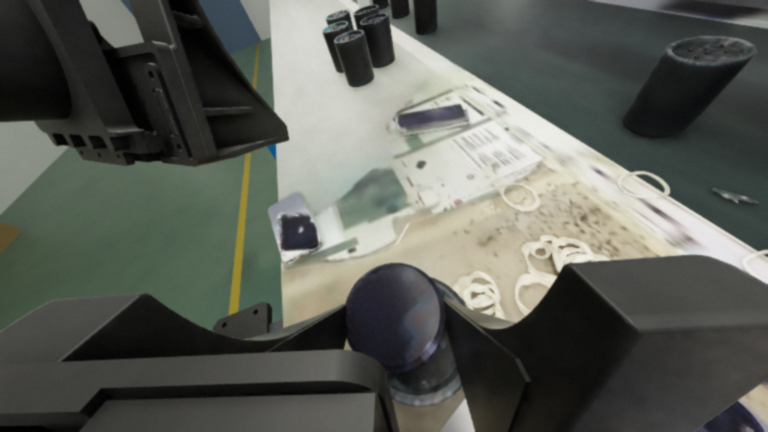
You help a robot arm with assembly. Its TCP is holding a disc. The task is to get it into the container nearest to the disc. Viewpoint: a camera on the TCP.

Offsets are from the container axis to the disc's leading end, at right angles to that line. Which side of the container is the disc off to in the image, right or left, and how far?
Left, 9 mm

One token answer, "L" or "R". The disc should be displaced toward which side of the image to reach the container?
R

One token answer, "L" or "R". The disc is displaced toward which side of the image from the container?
L

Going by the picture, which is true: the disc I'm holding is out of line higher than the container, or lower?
higher

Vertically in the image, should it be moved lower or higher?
Lower

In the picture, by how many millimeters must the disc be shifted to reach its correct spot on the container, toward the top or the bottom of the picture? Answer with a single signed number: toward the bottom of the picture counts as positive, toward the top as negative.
+7 mm
